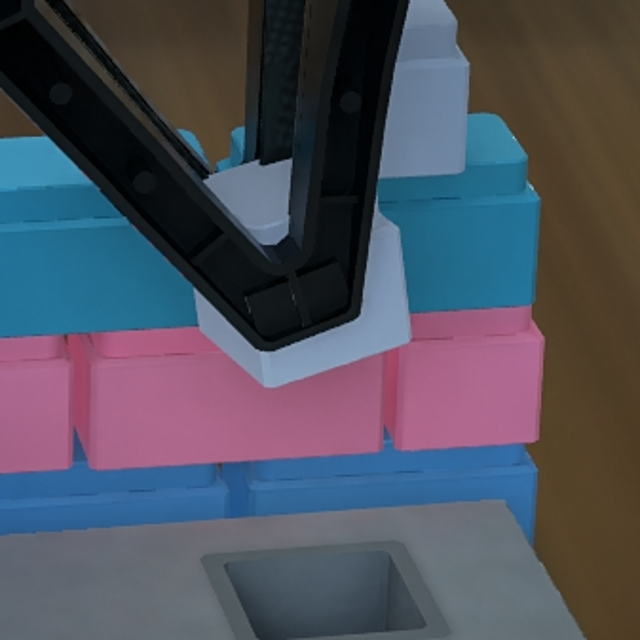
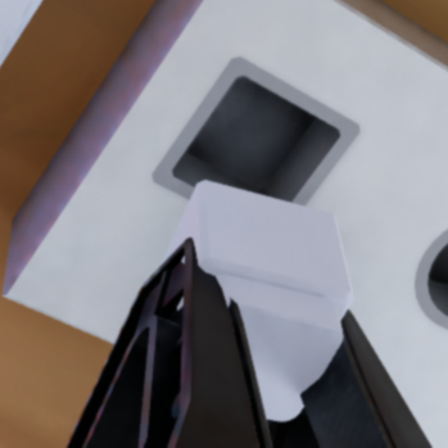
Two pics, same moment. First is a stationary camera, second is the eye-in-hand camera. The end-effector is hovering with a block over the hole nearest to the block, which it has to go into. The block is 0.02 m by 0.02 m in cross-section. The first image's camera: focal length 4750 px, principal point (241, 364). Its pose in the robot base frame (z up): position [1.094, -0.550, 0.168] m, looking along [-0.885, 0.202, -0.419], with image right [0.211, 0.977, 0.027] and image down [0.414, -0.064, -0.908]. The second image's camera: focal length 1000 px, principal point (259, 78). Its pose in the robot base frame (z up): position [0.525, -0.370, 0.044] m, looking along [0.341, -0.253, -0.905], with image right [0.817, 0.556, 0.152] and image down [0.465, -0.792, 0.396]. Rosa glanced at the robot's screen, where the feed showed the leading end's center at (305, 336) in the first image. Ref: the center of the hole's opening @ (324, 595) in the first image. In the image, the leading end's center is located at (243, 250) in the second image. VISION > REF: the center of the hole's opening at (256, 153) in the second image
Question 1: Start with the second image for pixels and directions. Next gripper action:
Swing the block's rear end 5.7° to the right and 6.9° nearer to the camera, pivoting on its leading end. Roll it 13.4° clockwise, as seen from its rear end. Shift the block 6.1 mm to the right and 3.9 mm further from the camera. Then slide it straight in.
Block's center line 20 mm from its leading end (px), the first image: (286, 189)
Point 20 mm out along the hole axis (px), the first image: (329, 449)
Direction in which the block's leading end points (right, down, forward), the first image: [0.12, 0.88, 0.46]
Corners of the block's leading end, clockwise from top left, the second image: (199, 176), (338, 213), (282, 316), (150, 286)
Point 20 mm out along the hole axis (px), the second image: (276, 214)
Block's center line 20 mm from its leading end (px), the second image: (254, 361)
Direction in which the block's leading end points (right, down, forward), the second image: [-0.08, -0.52, 0.85]
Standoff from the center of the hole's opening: 32.2 mm
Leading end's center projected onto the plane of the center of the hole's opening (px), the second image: (216, 143)
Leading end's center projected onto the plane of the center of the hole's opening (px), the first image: (296, 570)
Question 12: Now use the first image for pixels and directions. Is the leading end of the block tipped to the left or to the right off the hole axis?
Right
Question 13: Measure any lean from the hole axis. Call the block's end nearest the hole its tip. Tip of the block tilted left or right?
Right
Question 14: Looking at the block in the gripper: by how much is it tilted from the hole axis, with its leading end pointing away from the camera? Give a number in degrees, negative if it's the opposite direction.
3.4
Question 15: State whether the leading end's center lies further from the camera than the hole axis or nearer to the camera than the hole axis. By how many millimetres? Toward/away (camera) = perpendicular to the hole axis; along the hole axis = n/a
Further, 6.3 mm
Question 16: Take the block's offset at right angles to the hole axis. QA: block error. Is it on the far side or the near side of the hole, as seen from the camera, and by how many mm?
Far side, 6.3 mm
